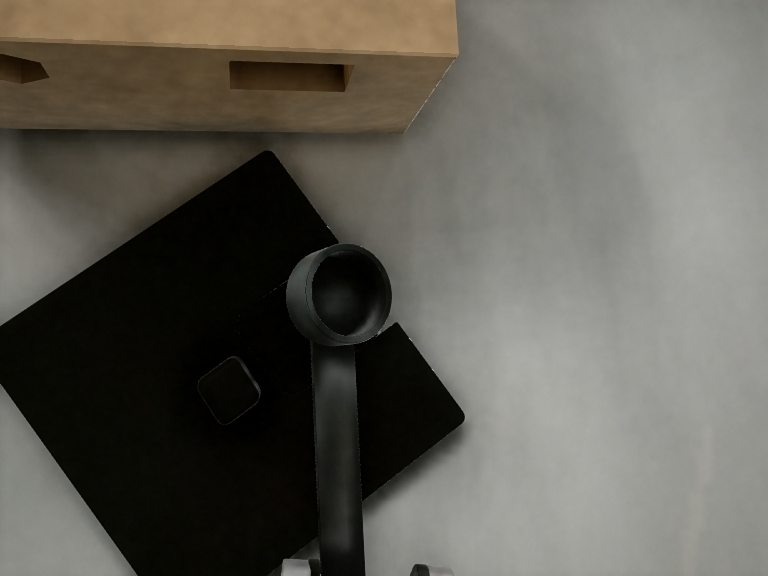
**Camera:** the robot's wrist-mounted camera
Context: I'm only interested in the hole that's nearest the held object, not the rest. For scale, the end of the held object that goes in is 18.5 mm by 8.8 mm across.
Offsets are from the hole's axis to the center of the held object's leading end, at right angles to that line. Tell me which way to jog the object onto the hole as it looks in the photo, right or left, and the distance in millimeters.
Left, 7.4 millimeters
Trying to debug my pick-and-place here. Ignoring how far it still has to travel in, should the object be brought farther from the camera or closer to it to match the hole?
Closer
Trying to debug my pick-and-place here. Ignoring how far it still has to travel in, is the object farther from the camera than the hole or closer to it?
Farther
